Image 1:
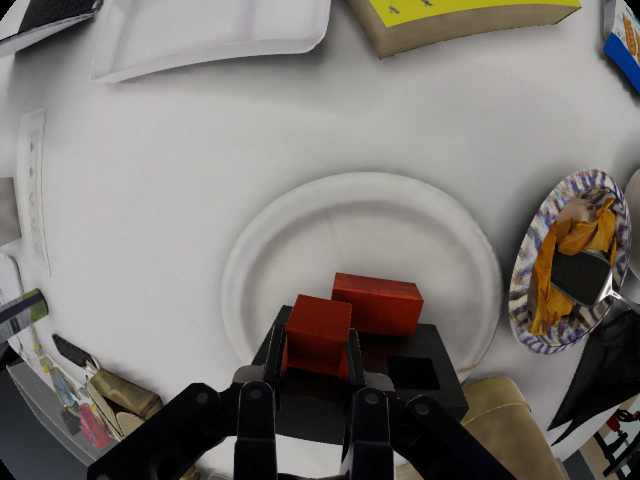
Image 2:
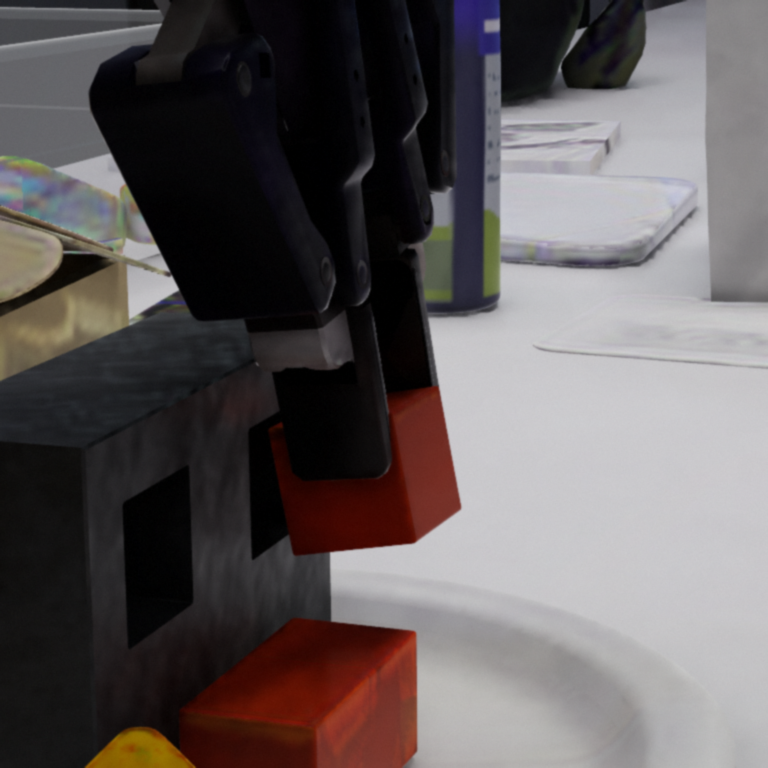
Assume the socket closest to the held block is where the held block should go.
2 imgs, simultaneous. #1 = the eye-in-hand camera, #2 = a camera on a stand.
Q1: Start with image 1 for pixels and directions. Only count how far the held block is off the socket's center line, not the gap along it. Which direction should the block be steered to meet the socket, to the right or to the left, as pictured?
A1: It should be steered to the left.
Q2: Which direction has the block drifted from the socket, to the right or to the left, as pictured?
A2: It has drifted to the right.
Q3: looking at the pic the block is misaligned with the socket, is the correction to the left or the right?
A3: to the left
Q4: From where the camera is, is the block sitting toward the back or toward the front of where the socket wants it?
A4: front
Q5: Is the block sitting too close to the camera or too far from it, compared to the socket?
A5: Too close
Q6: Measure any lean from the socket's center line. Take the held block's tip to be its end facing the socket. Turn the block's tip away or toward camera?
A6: toward
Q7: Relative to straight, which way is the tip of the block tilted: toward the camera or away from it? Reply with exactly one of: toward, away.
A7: away
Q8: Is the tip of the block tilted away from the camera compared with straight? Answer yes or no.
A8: yes
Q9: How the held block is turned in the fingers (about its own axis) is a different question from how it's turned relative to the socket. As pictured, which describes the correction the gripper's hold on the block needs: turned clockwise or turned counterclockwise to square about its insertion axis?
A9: It needs to be turned counterclockwise.
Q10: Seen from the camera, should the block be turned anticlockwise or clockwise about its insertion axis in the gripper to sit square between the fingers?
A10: Anticlockwise
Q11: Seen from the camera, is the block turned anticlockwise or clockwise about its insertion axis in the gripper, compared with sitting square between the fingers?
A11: Clockwise
